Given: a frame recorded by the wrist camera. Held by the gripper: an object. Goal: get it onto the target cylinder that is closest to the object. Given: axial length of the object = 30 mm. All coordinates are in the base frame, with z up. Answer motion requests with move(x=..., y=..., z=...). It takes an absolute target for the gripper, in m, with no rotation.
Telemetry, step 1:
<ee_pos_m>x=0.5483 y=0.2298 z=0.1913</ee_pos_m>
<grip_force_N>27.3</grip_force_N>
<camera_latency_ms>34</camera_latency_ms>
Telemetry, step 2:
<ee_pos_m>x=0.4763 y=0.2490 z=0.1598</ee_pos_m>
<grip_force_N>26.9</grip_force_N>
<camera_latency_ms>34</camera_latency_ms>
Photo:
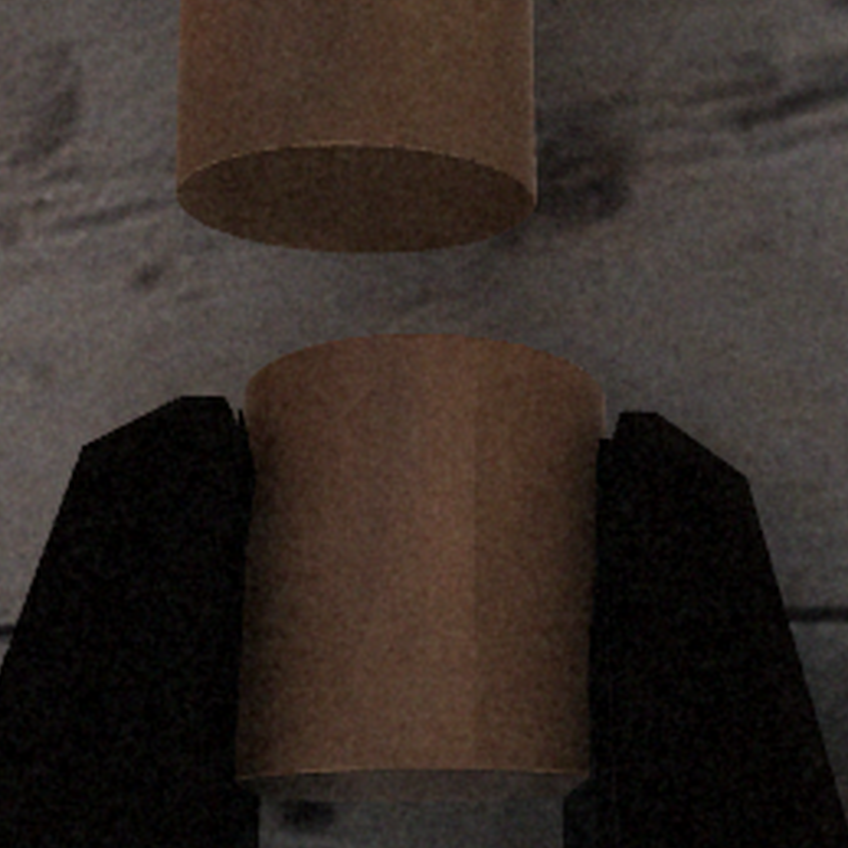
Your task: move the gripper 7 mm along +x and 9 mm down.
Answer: move(x=0.4833, y=0.2490, z=0.1508)
